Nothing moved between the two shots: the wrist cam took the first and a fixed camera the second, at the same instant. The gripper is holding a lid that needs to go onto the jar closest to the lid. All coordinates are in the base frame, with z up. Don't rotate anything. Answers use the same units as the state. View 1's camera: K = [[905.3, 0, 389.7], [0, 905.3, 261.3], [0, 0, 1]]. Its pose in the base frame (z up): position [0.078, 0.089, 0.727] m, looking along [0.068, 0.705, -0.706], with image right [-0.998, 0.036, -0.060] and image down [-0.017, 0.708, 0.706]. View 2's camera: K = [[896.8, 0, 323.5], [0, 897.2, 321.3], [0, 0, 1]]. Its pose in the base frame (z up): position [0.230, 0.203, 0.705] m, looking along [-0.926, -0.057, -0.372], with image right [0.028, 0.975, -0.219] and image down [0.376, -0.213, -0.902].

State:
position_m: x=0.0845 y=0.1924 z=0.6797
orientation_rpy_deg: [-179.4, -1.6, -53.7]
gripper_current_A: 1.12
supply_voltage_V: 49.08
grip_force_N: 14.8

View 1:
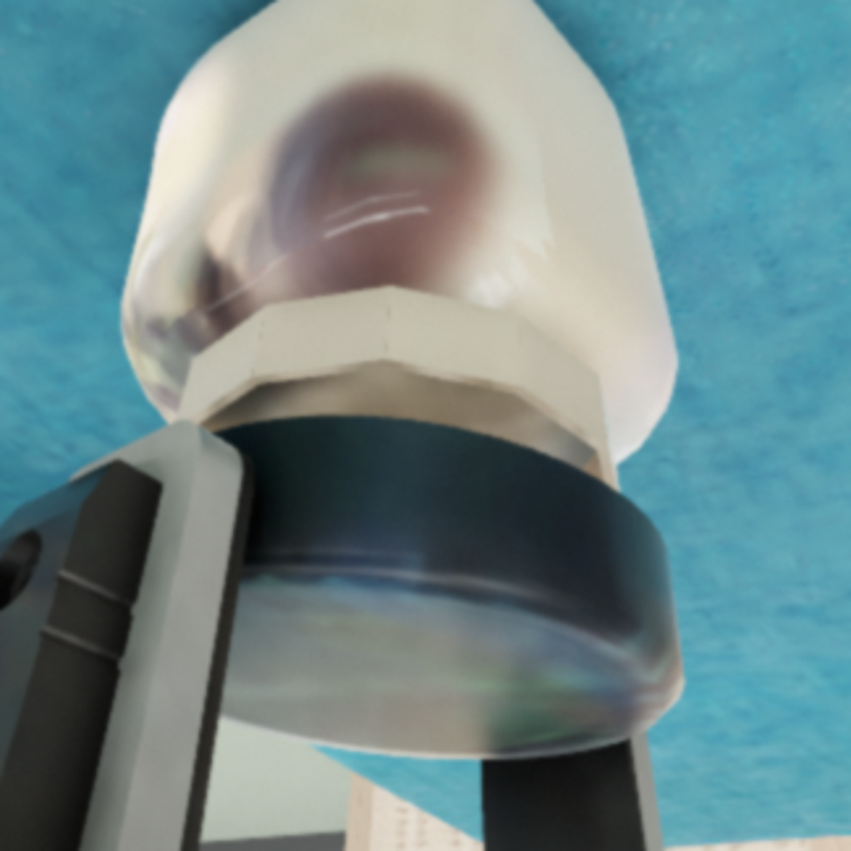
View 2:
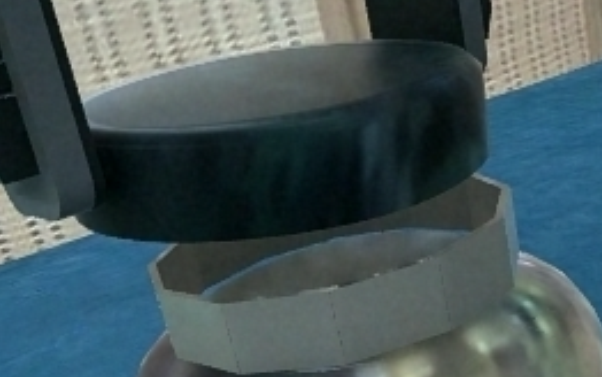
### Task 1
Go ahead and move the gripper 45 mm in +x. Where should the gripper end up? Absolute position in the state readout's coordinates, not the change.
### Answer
x=0.1295 y=0.1924 z=0.6797

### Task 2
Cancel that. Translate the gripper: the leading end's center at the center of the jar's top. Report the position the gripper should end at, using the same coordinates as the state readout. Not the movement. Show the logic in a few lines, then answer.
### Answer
Now at x=0.0845 y=0.1924 z=0.6797
Move by x=-0.0001 y=0.0053 z=-0.0110
x: 0.0845 - 0.0001 = 0.0844
y: 0.1924 + 0.0053 = 0.1977
z: 0.6797 - 0.0110 = 0.6687
So: x=0.0844 y=0.1977 z=0.6687
